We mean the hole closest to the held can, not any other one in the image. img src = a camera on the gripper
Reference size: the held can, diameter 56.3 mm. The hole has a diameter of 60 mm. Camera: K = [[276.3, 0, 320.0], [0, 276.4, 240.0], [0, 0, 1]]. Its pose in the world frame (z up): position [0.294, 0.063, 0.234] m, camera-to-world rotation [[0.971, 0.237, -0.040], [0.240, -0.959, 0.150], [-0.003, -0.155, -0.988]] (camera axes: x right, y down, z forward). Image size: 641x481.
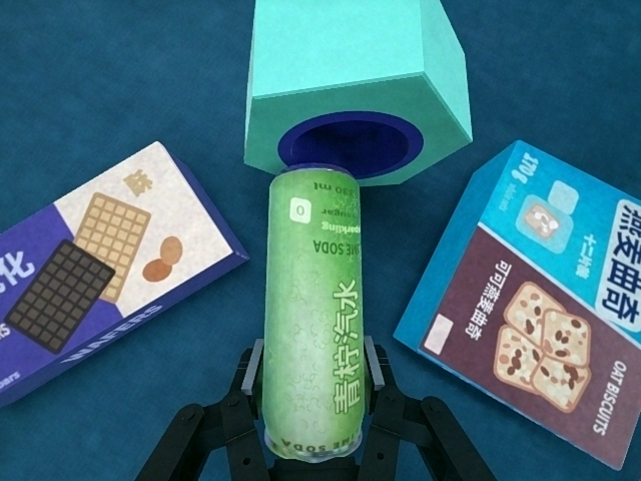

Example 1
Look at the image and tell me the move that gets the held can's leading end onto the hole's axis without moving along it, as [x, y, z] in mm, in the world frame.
[17.8, 4.4, 34.1]
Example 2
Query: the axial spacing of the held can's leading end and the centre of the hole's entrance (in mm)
0
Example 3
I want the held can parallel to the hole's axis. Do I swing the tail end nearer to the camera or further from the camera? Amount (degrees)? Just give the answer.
1.1 deg further
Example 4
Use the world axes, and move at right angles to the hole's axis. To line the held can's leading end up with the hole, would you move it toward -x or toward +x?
+x
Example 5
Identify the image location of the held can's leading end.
(314, 179)
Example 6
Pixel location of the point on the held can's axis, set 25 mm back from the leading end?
(314, 217)
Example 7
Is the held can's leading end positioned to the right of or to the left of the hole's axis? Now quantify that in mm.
19 mm left
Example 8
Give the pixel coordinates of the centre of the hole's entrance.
(348, 154)
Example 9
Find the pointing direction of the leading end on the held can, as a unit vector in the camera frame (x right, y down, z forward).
[0.00, -0.98, 0.17]
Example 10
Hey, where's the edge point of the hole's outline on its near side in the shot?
(353, 120)
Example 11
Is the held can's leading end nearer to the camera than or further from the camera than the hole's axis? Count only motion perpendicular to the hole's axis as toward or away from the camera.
Further
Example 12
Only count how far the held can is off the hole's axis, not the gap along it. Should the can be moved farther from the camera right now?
No
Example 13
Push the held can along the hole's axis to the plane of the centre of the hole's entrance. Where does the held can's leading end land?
(314, 179)
